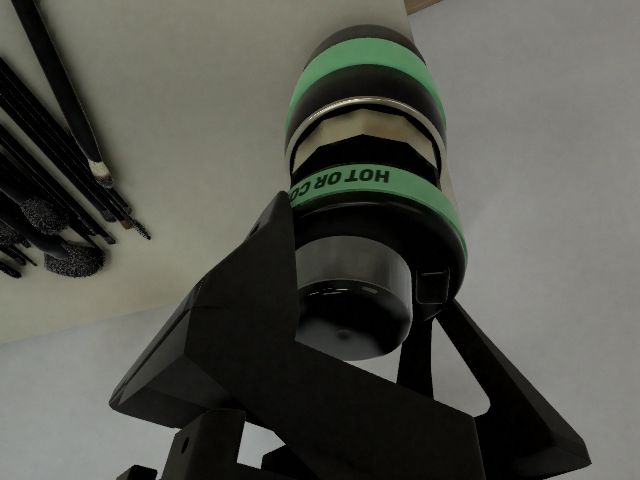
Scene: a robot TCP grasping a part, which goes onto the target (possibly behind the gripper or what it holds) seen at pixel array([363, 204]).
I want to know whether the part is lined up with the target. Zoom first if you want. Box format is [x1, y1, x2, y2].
[220, 30, 590, 400]
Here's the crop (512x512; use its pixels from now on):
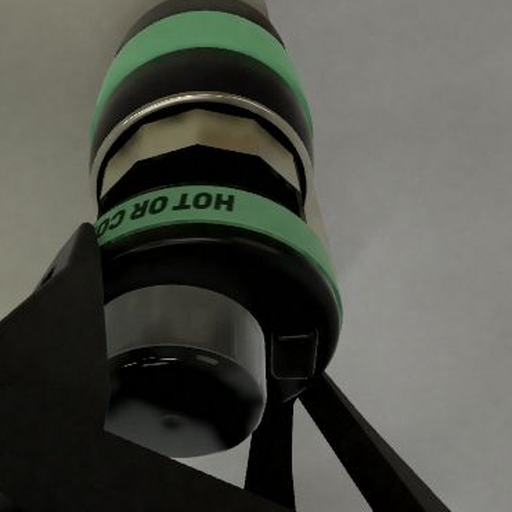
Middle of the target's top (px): (199, 241)
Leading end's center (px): (196, 285)
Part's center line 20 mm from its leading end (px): (196, 337)
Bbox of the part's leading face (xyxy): [74, 179, 325, 362]
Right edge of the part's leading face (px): (324, 285)
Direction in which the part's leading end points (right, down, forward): [0.08, -0.70, 0.71]
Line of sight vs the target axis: 38.8°
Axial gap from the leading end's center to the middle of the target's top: 15.8 mm
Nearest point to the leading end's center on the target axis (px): (199, 275)
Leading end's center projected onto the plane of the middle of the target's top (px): (196, 250)
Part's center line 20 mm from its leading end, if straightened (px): (196, 336)
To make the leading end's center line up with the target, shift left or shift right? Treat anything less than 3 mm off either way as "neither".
neither
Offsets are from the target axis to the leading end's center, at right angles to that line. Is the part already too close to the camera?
No
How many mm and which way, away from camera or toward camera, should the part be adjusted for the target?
3.8 mm toward the camera.
